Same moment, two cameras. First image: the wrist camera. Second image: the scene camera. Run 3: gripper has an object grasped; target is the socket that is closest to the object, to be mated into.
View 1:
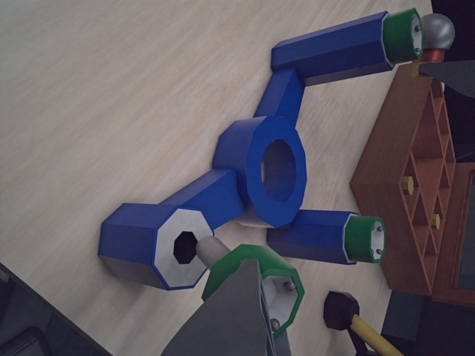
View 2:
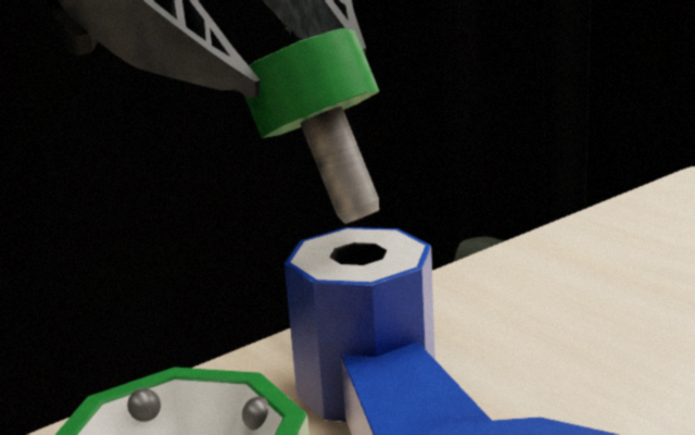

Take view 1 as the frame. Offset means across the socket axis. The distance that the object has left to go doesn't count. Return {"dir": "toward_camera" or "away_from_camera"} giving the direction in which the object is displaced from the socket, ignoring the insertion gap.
{"dir": "away_from_camera"}
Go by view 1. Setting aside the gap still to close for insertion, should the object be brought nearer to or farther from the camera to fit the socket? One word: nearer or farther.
nearer
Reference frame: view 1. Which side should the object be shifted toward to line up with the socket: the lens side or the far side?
the lens side
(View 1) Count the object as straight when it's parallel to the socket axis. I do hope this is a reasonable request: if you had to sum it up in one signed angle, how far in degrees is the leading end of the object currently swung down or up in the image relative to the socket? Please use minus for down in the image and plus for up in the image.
+23°
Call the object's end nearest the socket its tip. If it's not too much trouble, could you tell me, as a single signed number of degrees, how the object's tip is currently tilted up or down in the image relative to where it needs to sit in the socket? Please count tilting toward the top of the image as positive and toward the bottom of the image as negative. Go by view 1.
+23°
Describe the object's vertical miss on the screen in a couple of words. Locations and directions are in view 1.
Too far up
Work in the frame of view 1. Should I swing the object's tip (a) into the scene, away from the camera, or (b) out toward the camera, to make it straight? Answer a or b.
b
